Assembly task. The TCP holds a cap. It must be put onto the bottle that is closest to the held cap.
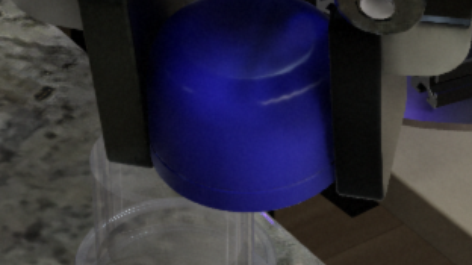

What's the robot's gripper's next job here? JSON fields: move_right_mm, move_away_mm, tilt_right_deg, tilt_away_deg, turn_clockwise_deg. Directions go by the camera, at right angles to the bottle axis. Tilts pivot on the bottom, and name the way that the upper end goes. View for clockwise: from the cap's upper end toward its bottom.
{"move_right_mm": -12.1, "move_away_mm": 4.0, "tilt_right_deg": 2, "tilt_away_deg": 6, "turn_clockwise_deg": 0}

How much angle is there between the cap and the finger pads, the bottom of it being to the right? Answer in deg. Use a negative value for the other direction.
0

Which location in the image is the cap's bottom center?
(251, 143)

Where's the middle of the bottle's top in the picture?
(172, 155)

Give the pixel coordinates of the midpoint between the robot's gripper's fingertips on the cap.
(257, 135)

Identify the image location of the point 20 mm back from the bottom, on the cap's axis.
(247, 39)

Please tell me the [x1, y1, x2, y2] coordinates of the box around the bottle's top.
[89, 108, 254, 205]

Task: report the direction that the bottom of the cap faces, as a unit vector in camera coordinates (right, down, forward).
[-0.03, 0.77, 0.64]

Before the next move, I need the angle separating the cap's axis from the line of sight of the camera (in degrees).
48 degrees

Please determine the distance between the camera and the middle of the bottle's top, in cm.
25.0 cm

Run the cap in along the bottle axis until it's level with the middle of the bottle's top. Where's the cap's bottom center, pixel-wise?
(251, 169)

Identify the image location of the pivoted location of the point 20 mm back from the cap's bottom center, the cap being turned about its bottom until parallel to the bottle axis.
(251, 31)
